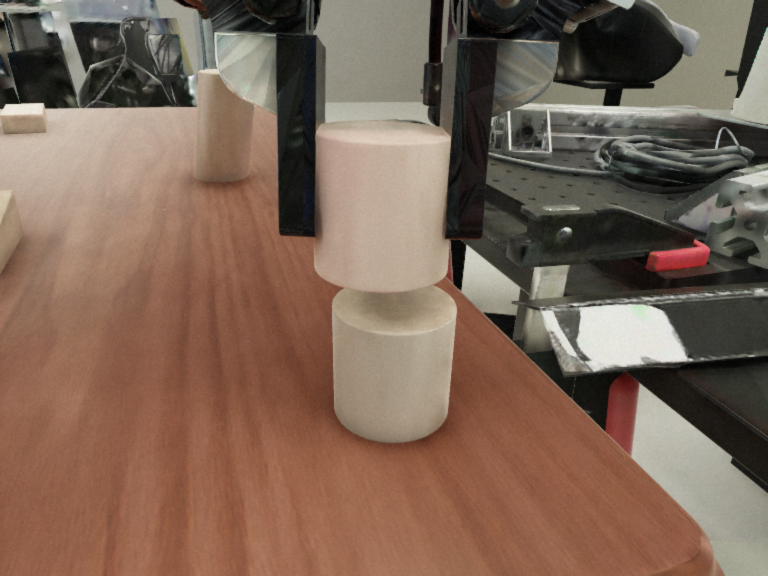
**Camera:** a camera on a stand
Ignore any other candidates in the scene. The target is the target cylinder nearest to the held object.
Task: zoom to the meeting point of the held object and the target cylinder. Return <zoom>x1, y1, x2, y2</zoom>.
<zoom>240, 80, 580, 420</zoom>
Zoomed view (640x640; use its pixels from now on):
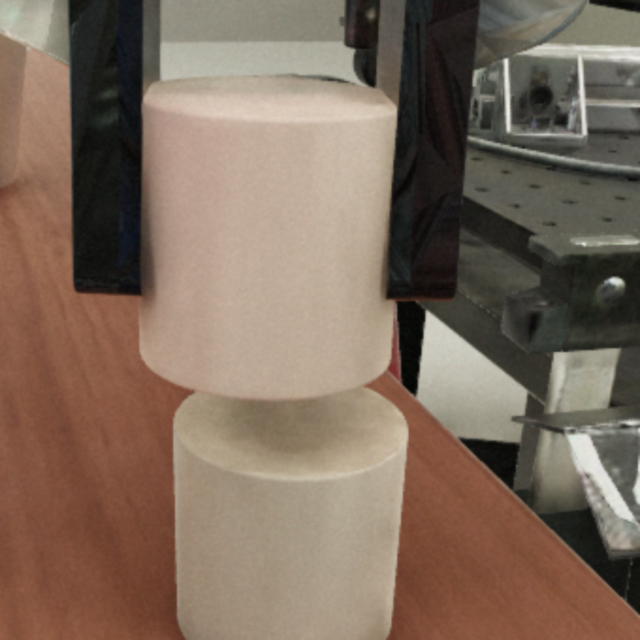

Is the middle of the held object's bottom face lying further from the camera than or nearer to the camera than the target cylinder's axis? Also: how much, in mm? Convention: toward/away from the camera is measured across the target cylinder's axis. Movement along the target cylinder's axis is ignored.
nearer, 3.1 mm

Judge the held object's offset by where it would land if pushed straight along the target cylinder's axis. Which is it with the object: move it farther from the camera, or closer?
Move it farther from the camera, 3.1 mm.

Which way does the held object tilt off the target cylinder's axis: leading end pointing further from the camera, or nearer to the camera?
nearer
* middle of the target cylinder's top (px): [290, 418]
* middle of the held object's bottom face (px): [265, 352]
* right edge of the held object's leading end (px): [390, 357]
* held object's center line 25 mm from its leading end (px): [273, 134]
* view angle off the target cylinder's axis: 63.2°
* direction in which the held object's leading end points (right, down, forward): [-0.03, 0.92, 0.40]
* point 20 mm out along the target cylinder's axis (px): [297, 262]
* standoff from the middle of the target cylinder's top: 10.0 mm
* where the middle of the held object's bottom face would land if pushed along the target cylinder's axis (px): [263, 428]
